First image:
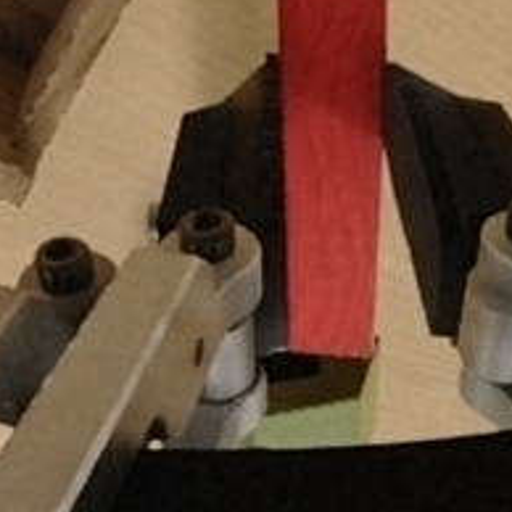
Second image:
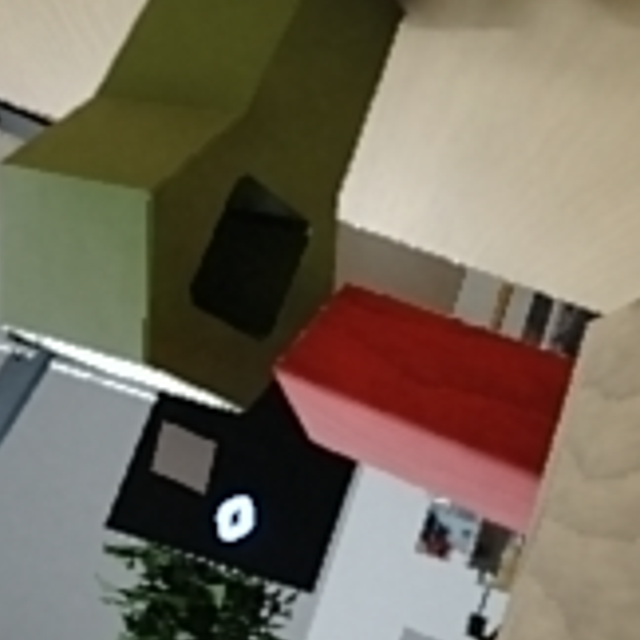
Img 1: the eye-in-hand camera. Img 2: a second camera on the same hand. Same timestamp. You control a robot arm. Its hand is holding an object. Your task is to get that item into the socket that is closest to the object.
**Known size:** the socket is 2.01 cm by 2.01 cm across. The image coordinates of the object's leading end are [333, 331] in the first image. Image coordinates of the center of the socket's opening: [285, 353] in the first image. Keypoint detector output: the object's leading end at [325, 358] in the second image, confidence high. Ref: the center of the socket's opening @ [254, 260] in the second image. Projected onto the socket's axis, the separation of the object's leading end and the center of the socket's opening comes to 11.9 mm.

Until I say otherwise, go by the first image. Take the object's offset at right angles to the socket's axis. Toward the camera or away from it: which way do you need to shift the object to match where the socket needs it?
Away
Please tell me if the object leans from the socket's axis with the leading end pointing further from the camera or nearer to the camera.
further
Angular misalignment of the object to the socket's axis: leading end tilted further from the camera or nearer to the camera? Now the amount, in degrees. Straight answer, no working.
6° further
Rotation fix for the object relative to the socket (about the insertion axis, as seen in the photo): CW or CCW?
CCW
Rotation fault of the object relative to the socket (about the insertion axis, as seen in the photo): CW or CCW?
CW
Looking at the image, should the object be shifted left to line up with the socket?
Yes
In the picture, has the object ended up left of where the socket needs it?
No
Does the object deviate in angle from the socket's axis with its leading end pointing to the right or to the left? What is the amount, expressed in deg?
1° left
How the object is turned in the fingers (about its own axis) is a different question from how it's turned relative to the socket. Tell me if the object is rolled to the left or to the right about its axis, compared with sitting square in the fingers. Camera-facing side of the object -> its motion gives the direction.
left
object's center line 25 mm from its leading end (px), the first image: [335, 239]
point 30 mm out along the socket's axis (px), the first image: [281, 245]
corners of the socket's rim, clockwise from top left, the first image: [235, 335], [315, 322], [339, 371], [251, 386]
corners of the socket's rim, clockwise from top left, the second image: [241, 168], [314, 225], [266, 345], [184, 300]
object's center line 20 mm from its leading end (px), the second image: [437, 402]
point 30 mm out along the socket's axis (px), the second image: [428, 297]
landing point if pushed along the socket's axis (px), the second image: [261, 342]
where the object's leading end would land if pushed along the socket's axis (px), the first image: [333, 372]
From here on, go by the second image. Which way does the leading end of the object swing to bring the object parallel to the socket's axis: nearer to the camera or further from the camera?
nearer
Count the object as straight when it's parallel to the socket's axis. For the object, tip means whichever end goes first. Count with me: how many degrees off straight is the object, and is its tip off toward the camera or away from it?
2 degrees, away from the camera.
